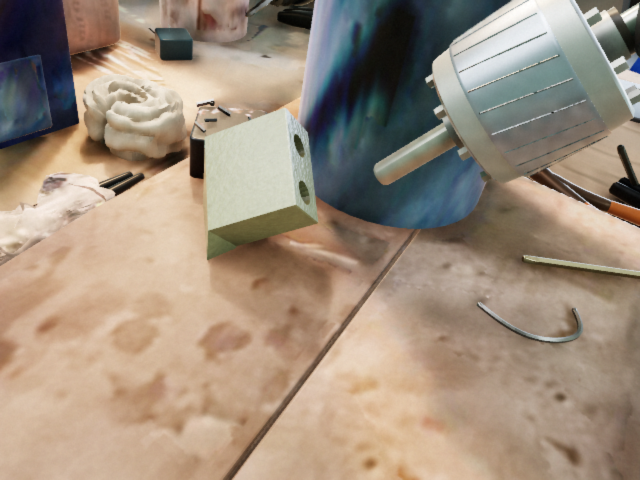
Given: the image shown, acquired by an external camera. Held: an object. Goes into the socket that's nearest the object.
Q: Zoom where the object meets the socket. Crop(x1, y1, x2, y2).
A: crop(220, 20, 500, 300)
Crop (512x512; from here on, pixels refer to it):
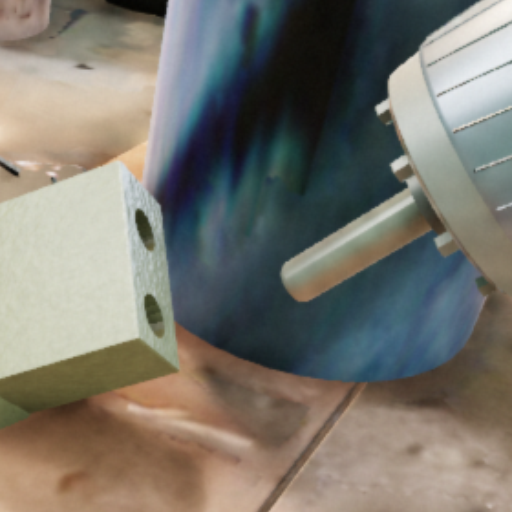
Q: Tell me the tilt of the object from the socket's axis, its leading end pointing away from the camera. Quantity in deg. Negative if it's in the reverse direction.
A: 11
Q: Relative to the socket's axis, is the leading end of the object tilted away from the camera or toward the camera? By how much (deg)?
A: away, 11°
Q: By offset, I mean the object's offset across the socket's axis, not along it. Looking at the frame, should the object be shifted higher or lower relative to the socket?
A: Higher
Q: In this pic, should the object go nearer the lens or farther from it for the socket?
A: Farther
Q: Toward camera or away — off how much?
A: 4 mm toward the camera.
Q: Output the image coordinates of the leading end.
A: (292, 284)
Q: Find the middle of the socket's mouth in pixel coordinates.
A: (154, 315)
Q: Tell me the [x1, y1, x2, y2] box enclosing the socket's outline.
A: [144, 293, 164, 338]
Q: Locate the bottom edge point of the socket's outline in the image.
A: (161, 338)
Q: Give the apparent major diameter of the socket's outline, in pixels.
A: 47 px
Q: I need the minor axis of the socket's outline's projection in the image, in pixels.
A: 16 px
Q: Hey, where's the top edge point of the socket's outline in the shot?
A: (147, 293)
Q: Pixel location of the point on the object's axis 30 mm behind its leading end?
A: (438, 197)
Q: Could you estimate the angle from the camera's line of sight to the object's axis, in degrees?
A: 68°
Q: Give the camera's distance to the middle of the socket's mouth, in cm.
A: 19.1 cm
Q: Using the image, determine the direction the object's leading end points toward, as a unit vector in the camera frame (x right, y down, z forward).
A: [-0.75, 0.42, 0.52]
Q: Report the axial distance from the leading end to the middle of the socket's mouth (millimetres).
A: 28 mm
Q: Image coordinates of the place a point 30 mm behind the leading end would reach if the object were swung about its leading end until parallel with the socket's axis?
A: (459, 234)
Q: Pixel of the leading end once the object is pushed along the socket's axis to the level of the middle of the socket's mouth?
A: (150, 327)
